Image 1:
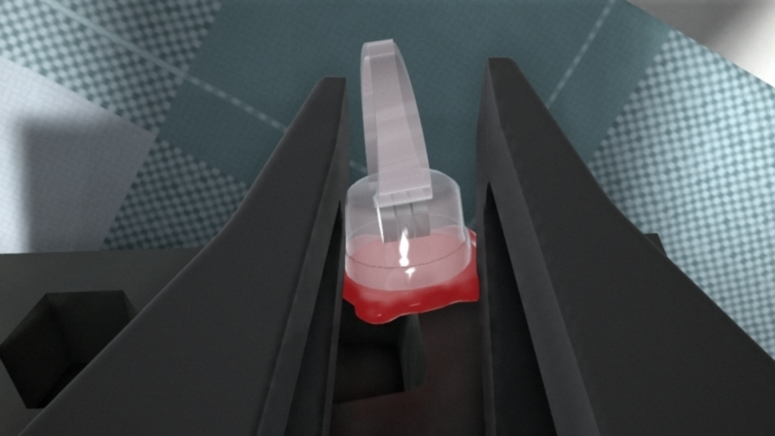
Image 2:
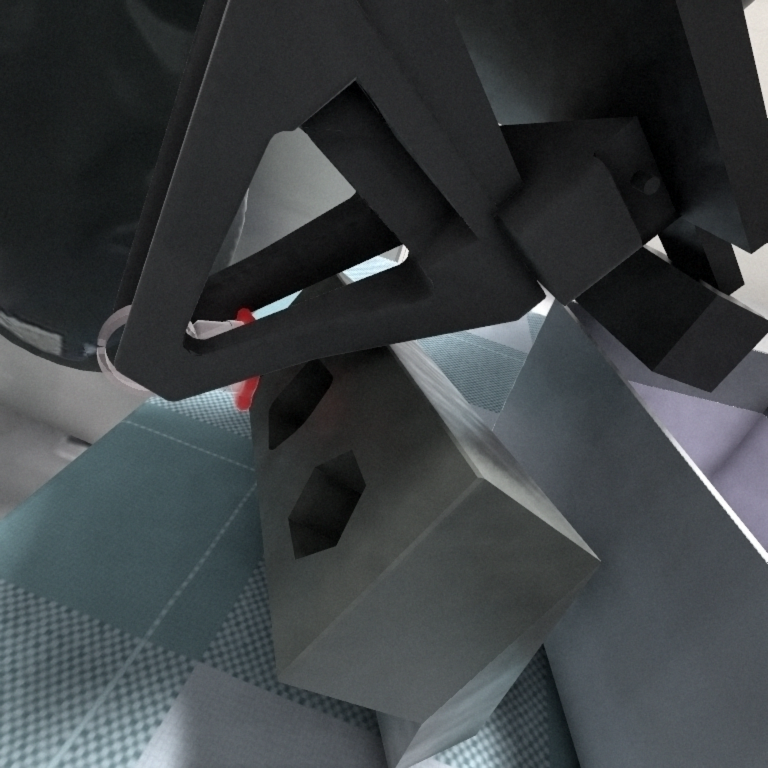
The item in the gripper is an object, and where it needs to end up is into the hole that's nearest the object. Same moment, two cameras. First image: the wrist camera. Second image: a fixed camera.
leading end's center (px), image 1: [412, 281]

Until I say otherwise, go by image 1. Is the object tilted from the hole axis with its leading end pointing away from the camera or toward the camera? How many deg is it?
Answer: toward, 25°
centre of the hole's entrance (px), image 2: [296, 400]

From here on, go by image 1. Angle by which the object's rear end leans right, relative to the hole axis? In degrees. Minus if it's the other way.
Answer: -15

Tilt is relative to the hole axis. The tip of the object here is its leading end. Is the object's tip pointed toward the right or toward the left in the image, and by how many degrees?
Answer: Toward the right, 15°
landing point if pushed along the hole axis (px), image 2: [293, 384]
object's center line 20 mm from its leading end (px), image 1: [394, 139]
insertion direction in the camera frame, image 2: [0.70, 0.52, 0.50]
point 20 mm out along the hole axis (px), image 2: [224, 354]
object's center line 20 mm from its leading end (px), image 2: [160, 350]
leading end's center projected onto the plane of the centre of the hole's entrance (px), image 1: [402, 332]

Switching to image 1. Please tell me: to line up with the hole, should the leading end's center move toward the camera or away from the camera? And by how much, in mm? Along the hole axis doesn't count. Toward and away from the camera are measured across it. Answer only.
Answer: toward, 1.7 mm

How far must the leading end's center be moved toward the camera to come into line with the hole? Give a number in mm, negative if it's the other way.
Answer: +1.7
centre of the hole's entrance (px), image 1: [348, 333]

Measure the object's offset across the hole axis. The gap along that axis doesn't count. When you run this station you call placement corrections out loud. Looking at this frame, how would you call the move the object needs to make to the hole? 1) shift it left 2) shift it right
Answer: 1

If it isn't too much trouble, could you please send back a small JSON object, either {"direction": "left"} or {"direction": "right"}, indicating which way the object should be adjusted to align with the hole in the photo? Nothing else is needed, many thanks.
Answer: {"direction": "left"}
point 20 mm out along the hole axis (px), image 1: [357, 246]
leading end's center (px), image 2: [252, 357]
